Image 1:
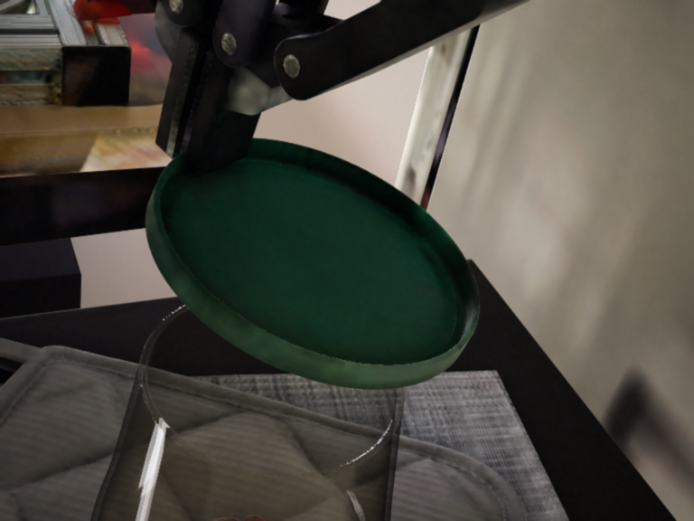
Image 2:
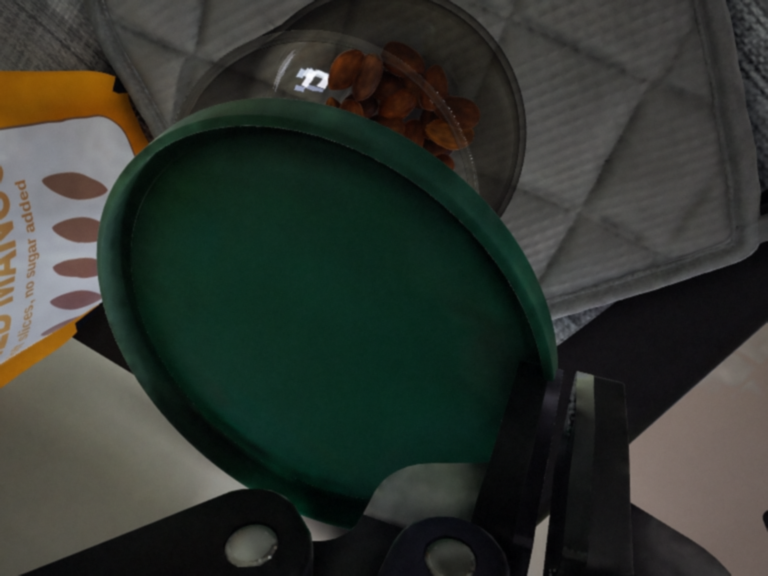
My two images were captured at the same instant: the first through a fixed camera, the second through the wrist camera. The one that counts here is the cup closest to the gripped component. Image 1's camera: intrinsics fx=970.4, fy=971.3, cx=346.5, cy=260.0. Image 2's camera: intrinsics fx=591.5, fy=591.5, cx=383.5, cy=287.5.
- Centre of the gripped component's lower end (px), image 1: [314, 260]
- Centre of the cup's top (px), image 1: [274, 373]
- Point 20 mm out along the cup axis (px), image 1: [286, 316]
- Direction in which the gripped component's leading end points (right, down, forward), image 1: [-0.40, 0.74, 0.54]
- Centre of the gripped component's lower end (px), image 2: [314, 342]
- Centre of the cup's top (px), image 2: [315, 206]
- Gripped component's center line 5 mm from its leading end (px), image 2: [302, 358]
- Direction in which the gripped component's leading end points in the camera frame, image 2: [0.35, -0.52, 0.78]
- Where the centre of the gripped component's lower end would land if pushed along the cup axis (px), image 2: [345, 290]
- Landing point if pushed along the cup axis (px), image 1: [300, 327]
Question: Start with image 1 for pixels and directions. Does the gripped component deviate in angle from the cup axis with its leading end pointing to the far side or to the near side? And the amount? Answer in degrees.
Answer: 2° to the near side
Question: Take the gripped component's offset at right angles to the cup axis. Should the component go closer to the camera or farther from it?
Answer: Closer
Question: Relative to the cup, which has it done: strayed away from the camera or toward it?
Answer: away
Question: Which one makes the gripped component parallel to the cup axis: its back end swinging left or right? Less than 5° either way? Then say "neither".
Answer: Left
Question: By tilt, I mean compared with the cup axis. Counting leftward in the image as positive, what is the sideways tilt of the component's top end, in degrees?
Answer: -13°
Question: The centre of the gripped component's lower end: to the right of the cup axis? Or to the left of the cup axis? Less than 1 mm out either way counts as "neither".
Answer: Right
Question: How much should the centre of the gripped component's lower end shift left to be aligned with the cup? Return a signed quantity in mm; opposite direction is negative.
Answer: 4.4
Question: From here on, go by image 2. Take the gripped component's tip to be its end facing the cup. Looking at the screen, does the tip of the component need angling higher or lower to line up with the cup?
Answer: Lower
